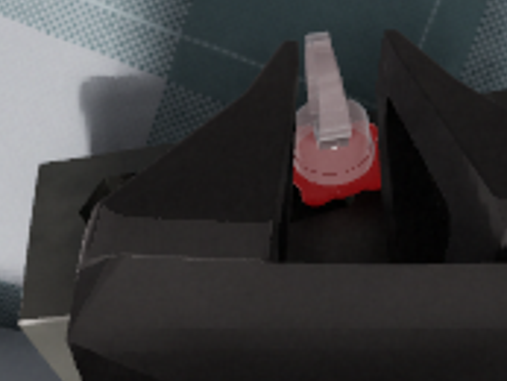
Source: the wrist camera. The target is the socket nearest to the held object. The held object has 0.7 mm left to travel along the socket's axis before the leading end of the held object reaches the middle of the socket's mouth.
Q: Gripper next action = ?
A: Shift the held object 7.9 mm to the left and 1.8 mm toward the viewer. Then guide it straight in.
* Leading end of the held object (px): [335, 165]
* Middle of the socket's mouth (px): [299, 178]
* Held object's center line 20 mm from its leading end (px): [328, 94]
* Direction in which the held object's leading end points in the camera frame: [0.01, 0.75, 0.66]
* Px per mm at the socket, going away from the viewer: 3.6
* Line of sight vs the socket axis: 42°
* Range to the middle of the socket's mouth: 15.2 cm
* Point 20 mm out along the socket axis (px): [288, 108]
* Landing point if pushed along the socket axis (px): [335, 167]
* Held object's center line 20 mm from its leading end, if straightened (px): [329, 94]
